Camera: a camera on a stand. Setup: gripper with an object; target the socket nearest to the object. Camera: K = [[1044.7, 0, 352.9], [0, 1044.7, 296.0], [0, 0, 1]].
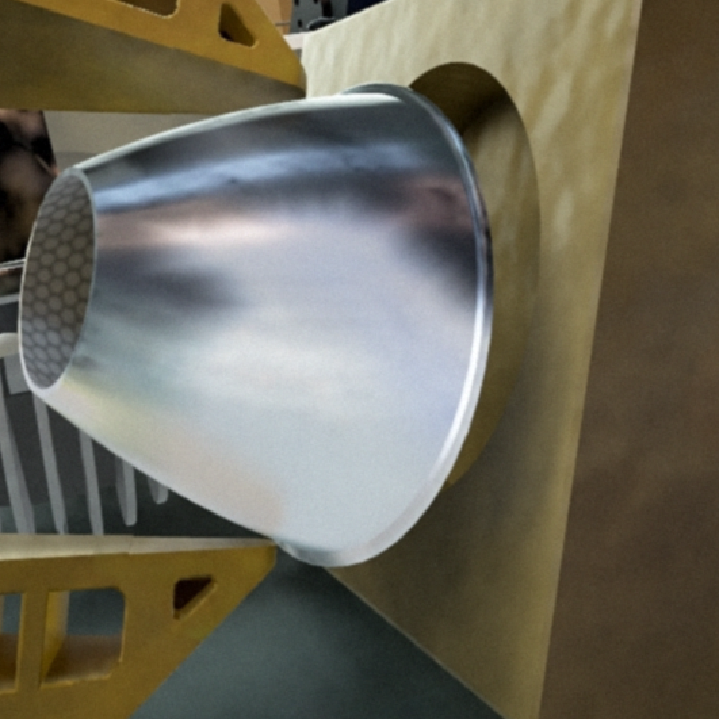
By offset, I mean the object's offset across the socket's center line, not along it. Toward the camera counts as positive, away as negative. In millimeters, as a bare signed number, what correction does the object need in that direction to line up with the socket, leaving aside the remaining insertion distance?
-10.4
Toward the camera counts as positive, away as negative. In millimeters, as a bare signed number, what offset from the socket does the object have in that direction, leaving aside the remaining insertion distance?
10.4
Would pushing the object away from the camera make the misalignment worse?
No
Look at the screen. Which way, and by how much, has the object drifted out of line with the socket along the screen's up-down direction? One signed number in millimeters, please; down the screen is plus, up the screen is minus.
+8.2 mm
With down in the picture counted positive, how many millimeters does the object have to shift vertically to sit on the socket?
-8.2 mm
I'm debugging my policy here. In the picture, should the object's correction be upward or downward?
Upward
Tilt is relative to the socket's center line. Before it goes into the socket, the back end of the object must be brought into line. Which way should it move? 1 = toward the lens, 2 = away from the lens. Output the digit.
2
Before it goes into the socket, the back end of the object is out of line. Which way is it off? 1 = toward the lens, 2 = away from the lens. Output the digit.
1
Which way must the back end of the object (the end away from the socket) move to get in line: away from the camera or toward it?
Away from the camera
